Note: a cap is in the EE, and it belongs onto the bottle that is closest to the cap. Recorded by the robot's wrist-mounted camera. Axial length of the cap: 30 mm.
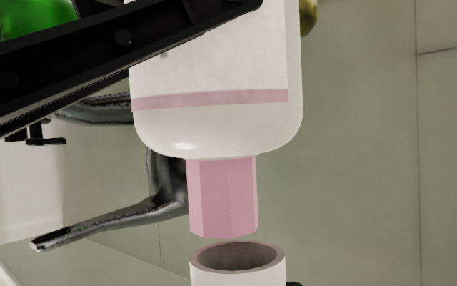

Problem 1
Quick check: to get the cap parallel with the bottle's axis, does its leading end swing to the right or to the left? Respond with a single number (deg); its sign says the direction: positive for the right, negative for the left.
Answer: 0
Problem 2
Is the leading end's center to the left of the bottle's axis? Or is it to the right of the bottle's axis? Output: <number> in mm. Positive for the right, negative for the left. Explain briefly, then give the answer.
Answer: Leading end at (236, 254), bottle at (225, 227)
Gap along the axis ≈ 4.7 mm
Pushed straight on, it lands at (235, 236)
Its miss has a component of 10.1 px to the right
Scale that way ≈ 3.89 px/mm
Offset = 10.1 / 3.89 = 2.6 mm
Answer: 2.6
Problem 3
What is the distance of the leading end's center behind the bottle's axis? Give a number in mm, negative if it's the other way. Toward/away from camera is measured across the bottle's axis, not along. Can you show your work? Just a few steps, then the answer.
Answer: Leading end at (236, 254), bottle at (225, 227)
Gap along the axis ≈ 4.7 mm
Pushed straight on, it lands at (235, 236)
Its miss has a component of 9.1 px toward the viewer
Scale that way ≈ 1.19 px/mm
Offset = 9.1 / 1.19 = 7.6 mm
Answer: -7.6
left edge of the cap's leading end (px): (189, 257)
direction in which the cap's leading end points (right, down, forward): [-0.06, -1.00, -0.05]
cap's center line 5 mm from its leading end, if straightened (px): (238, 274)
